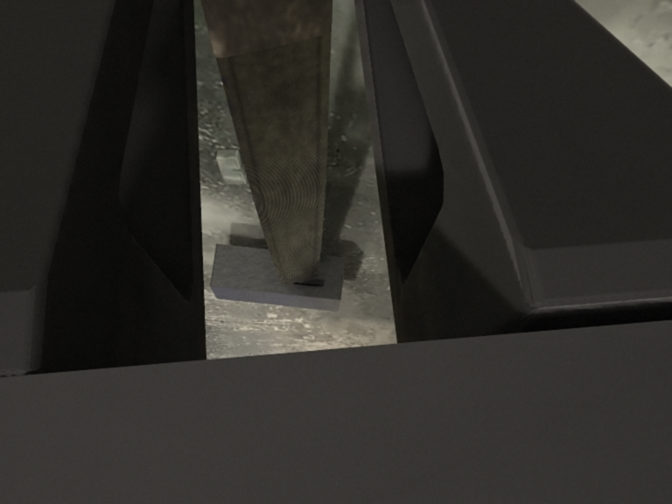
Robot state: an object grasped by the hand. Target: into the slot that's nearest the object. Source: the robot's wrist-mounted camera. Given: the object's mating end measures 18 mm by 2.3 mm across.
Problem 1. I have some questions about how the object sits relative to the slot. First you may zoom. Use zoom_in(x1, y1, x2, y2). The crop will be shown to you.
zoom_in(230, 230, 330, 330)
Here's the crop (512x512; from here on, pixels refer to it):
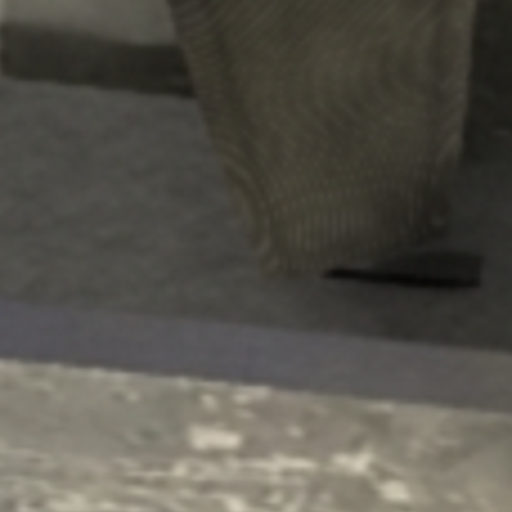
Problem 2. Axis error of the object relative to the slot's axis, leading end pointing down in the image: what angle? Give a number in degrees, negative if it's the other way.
-0.4
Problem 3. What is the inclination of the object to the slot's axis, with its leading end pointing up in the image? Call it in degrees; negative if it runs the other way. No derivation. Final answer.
0.4
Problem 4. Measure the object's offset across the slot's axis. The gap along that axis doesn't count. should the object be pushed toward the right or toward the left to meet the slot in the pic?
toward the right
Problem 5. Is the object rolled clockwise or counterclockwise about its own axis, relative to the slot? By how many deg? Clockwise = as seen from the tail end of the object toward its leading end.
Counterclockwise, 21.0°
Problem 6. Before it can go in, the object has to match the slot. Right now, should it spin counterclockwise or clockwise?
clockwise
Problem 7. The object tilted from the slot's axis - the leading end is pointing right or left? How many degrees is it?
Right, 0.9°
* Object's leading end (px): [354, 252]
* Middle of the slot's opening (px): [376, 263]
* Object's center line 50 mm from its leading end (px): [338, 107]
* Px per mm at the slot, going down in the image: 10.7
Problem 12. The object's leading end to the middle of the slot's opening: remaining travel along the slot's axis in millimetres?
Hard to tell from nearly end-on: roughly 0 to 19 mm. A side view would settle it.
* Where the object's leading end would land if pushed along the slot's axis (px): [355, 263]
